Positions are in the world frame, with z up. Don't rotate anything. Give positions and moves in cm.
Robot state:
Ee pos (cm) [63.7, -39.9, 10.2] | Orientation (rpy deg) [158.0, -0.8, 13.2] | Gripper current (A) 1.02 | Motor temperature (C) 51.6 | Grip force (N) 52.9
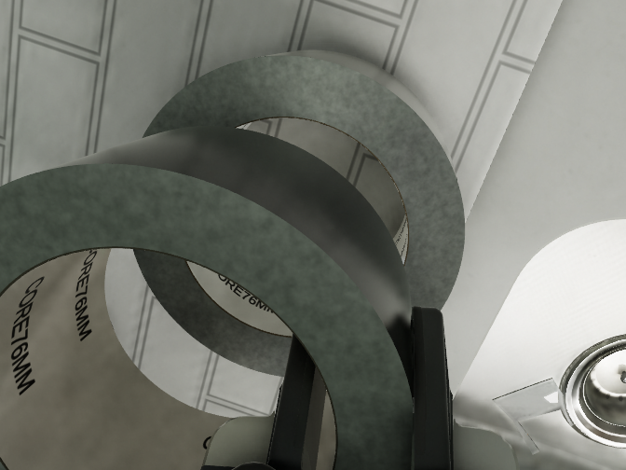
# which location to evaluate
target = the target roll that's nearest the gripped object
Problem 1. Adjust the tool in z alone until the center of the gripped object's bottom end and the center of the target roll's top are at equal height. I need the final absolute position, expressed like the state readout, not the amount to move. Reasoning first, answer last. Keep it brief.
Now at [63.7, -39.9, 10.2]
Move by [0.0, 0.0, -2.5]
x: 63.7 + 0.0 = 63.7
y: -39.9 + 0.0 = -39.9
z: 10.2 - 2.5 = 7.7
Answer: [63.7, -39.9, 7.7]
